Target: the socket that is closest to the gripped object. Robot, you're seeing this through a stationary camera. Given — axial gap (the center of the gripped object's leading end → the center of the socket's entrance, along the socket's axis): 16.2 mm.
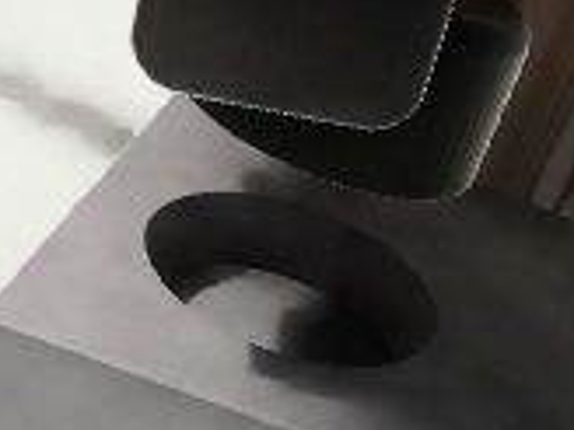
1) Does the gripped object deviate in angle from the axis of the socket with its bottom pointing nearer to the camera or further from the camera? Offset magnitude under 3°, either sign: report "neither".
neither
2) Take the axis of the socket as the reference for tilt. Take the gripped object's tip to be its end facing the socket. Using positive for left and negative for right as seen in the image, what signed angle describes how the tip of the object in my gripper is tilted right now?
1.8°
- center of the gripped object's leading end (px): (328, 117)
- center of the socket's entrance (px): (295, 271)
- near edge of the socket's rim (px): (267, 349)
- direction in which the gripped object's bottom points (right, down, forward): [-0.38, 0.84, 0.40]
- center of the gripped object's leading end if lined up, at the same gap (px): (350, 125)
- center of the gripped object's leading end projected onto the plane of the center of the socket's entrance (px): (273, 264)
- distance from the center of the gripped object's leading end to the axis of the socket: 2.2 mm
